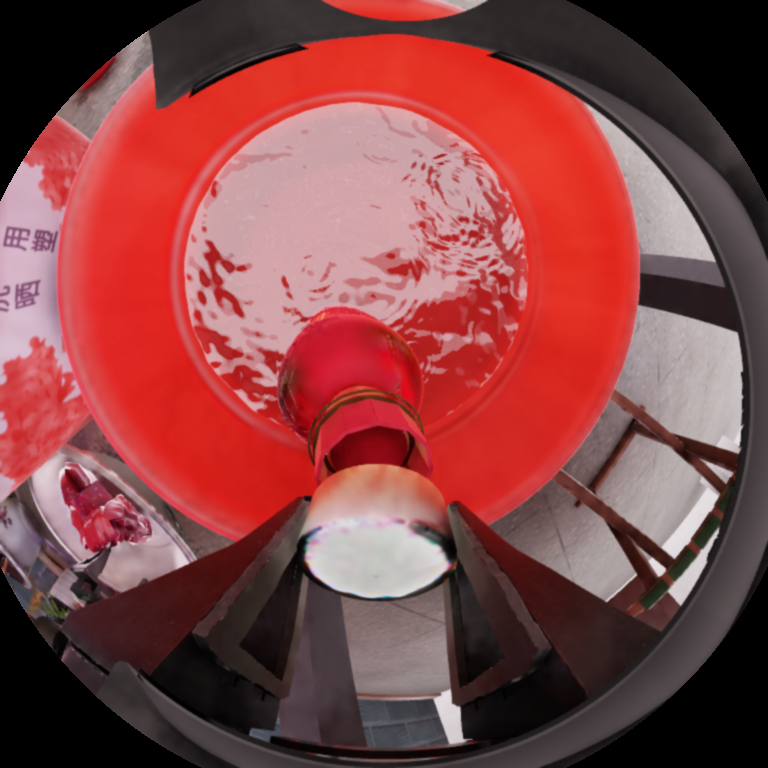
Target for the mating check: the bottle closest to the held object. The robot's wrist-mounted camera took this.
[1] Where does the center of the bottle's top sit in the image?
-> x=376, y=475

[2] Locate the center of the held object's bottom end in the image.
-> x=378, y=514

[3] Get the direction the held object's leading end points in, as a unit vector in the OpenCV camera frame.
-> [0.02, -0.37, 0.93]

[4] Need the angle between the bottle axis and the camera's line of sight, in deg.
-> 39 degrees

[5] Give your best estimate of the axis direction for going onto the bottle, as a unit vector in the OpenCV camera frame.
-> [-0.20, -0.34, 0.92]

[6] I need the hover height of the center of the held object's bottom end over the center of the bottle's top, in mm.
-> 7 mm

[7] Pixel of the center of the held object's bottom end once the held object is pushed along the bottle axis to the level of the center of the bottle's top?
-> x=374, y=502

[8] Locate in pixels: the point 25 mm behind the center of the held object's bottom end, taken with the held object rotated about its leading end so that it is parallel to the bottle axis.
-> x=394, y=574

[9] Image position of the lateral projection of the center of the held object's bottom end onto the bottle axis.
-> x=380, y=487

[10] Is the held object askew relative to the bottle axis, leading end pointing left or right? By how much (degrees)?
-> right, 12 degrees

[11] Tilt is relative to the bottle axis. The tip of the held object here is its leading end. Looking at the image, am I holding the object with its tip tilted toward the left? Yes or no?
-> No

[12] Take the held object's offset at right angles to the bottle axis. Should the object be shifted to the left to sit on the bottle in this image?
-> No

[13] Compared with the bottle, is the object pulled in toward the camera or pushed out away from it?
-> Pushed out

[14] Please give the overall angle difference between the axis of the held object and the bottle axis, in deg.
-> 12 degrees
